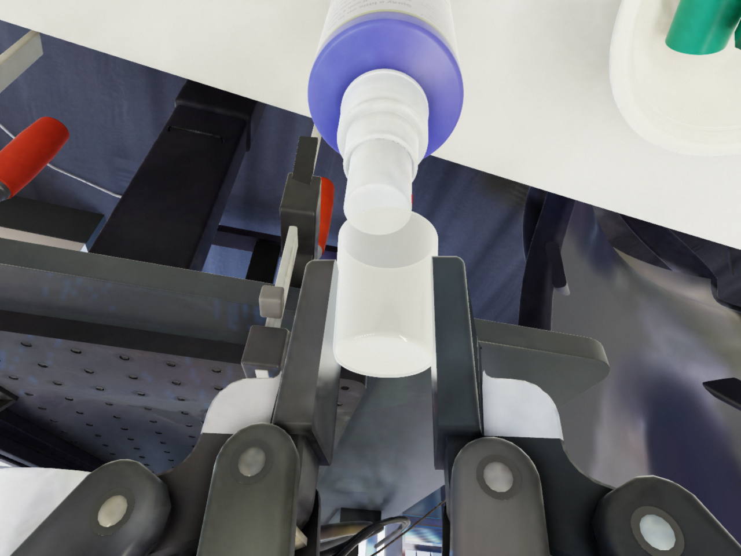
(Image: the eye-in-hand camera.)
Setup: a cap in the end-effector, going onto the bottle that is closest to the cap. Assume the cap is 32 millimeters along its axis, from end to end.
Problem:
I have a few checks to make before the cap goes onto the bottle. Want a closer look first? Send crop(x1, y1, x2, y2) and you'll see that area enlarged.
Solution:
crop(270, 130, 540, 400)
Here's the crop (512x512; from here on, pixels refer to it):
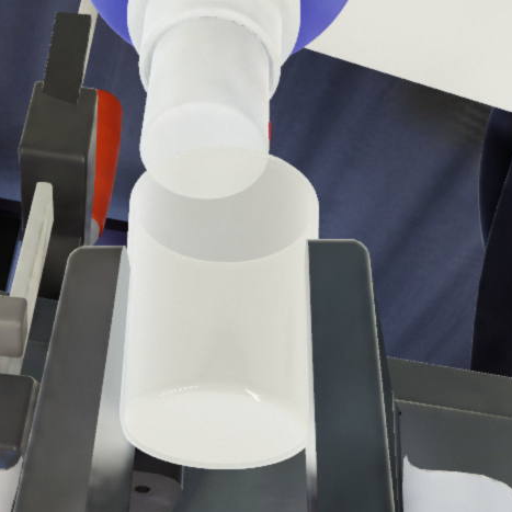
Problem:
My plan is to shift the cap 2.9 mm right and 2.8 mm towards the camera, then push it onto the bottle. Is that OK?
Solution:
No. That move goes the wrong way. Tilt the cap's rear end 5.0° towards the camera, pivoting on its leading end. Move the cap 2.9 mm left and 2.8 mm towards the camera. Then push it straight on.
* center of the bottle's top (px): (203, 156)
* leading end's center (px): (223, 210)
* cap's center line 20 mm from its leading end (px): (218, 344)
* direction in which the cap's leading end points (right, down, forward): [0.05, -0.83, 0.56]
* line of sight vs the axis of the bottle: 42.3°
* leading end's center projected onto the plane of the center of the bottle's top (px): (224, 172)
